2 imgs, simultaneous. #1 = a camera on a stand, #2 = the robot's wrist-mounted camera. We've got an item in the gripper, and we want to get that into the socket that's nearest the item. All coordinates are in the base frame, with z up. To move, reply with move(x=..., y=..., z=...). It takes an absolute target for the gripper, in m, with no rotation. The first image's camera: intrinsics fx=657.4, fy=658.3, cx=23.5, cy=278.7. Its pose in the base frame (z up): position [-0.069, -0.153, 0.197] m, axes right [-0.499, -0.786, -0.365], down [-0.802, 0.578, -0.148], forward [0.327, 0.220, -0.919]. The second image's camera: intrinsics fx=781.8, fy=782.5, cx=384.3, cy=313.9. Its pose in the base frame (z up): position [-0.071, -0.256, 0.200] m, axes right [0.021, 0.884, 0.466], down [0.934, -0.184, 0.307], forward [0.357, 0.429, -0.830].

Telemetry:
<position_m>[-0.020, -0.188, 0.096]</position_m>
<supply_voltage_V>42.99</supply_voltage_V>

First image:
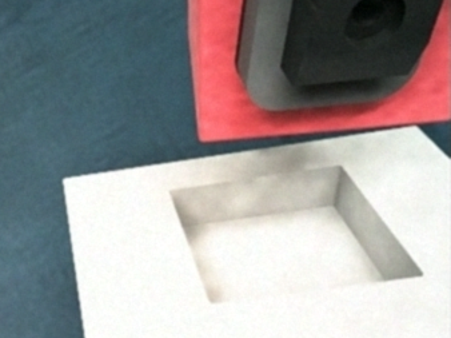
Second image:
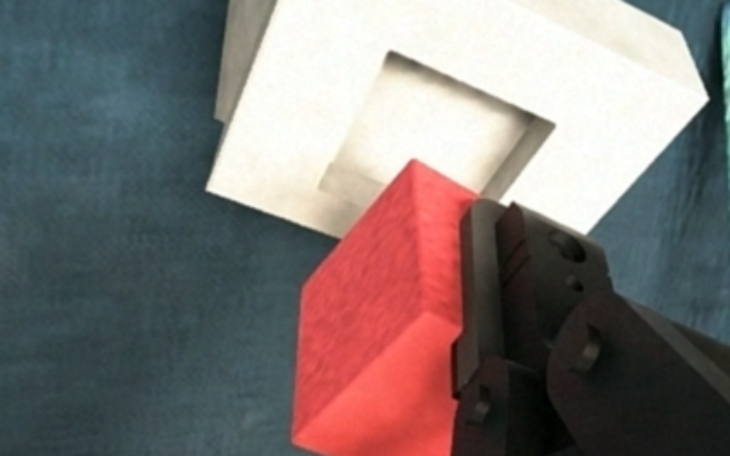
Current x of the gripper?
-0.020 m

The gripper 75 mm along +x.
move(x=0.055, y=-0.188, z=0.096)

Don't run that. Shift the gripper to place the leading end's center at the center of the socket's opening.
move(x=-0.035, y=-0.173, z=0.071)
